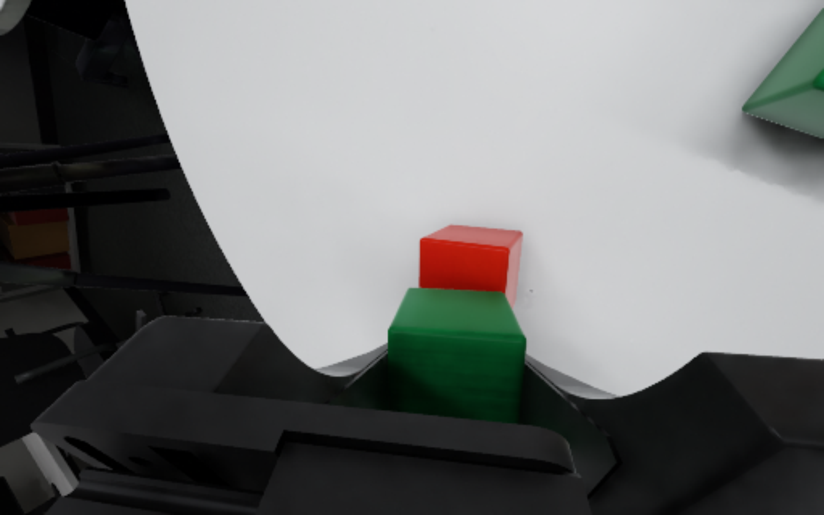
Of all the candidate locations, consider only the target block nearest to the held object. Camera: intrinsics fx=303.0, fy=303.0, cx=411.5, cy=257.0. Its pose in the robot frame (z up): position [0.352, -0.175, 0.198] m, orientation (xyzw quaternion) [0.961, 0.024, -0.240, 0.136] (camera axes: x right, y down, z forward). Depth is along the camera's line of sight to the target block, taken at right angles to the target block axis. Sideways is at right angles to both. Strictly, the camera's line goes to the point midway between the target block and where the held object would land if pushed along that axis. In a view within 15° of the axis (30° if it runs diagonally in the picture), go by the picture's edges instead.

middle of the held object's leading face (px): (453, 333)
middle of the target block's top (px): (458, 287)
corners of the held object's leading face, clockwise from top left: (407, 286), (505, 291), (498, 378), (407, 370)
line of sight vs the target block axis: 28°
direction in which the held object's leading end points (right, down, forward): [0.13, -0.21, 0.97]
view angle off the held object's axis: 26°
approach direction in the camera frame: [0.47, -0.25, 0.85]
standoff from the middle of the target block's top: 11 mm
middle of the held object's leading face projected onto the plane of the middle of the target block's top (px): (460, 323)
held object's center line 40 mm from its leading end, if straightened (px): (419, 377)
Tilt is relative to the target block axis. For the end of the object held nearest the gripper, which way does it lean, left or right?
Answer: right
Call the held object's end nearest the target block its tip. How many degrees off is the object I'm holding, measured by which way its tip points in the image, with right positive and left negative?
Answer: -14°
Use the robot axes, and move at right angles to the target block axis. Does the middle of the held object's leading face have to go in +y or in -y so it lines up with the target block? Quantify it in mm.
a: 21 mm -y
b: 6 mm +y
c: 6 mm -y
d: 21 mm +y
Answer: d
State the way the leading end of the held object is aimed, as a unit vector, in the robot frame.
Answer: [-0.35, -0.06, -0.94]
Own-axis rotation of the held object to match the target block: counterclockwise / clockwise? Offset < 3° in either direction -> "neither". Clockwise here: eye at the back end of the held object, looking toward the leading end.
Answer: neither
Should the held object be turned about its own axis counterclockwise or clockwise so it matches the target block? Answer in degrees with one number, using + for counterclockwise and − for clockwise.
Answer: -1
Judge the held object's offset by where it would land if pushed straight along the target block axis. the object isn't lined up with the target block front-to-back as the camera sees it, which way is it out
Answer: back, away from the camera
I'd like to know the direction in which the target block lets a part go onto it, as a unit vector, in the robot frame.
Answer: [0.00, 0.00, -1.00]
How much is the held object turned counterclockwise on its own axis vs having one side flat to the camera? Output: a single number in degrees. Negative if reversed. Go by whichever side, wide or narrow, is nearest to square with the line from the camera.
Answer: -2
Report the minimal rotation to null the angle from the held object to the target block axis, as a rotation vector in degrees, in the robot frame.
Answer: [4, -20, 0]
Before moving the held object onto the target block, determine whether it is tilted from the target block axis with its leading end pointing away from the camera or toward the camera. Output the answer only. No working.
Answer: away
